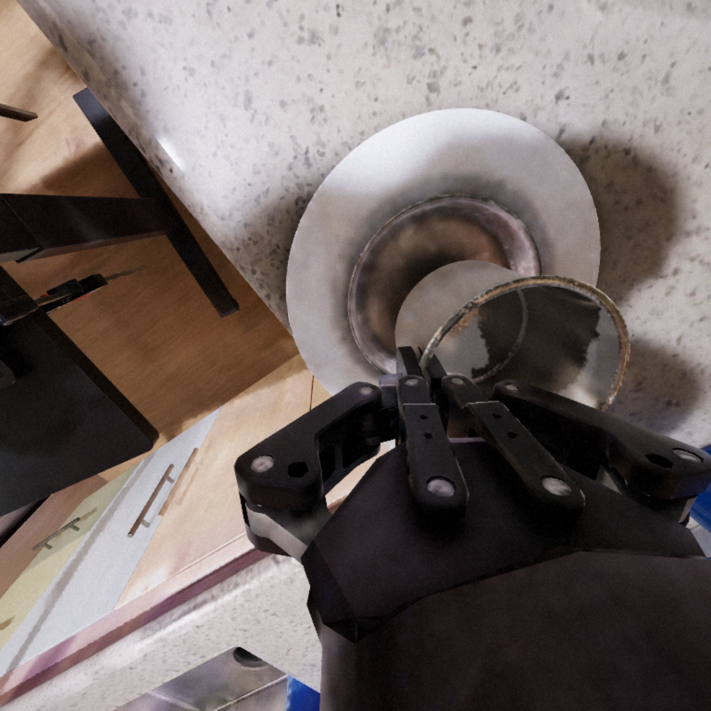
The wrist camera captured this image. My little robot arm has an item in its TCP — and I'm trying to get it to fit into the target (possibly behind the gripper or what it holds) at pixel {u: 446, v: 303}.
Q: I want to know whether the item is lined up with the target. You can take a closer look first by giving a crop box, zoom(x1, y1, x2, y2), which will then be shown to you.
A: zoom(220, 110, 620, 510)
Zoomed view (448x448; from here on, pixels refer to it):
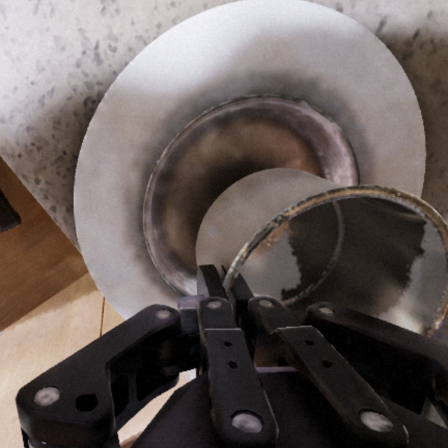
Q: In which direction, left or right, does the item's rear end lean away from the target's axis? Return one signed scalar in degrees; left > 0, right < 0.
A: 1
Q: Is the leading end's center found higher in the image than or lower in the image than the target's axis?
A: Lower
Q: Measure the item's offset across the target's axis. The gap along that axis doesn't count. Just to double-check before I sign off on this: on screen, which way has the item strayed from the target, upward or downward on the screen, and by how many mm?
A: Downward, 17 mm
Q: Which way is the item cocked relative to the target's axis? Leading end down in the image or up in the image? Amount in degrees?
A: 0°
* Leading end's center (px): (269, 244)
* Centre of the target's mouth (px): (252, 216)
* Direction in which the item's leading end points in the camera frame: [-0.06, -0.41, 0.91]
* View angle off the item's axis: 29°
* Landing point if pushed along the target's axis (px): (267, 242)
